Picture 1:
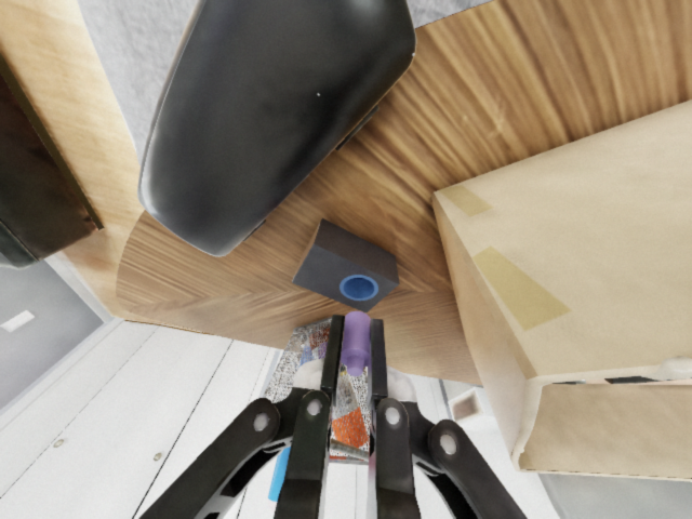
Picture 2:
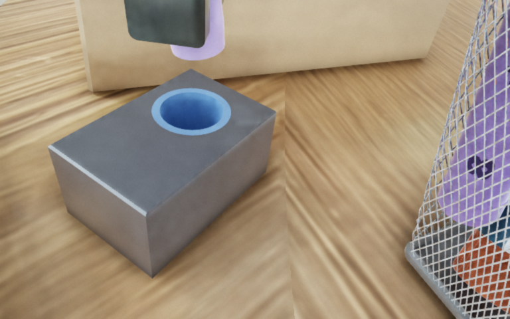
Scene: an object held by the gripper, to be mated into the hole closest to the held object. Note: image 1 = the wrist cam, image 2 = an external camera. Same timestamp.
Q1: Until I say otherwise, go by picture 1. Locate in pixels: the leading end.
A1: (357, 320)
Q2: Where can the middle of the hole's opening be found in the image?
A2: (358, 288)
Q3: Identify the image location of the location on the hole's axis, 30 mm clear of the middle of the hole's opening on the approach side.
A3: (357, 326)
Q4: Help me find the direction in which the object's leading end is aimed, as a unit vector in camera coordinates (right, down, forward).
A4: [0.09, -0.52, 0.85]
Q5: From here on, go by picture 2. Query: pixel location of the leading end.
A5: (198, 47)
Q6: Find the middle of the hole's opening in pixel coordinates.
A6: (191, 110)
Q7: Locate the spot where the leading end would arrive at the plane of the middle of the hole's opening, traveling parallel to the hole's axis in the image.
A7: (197, 110)
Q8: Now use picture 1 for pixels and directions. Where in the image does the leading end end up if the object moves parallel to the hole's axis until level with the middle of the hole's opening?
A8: (358, 290)
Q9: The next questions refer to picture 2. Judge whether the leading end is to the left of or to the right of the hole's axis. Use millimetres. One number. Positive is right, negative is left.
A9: +2.0
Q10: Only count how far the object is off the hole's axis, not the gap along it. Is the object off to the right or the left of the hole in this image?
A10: The right
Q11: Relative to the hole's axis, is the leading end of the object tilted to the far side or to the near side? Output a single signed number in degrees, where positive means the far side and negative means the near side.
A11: -1
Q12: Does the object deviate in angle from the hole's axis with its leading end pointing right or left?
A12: Right
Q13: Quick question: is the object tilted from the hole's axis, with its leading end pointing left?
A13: No
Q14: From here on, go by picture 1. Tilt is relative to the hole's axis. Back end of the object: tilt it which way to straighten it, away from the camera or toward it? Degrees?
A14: Away from the camera, 9°
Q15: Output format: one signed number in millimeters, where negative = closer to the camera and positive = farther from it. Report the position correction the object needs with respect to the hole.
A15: -2.0
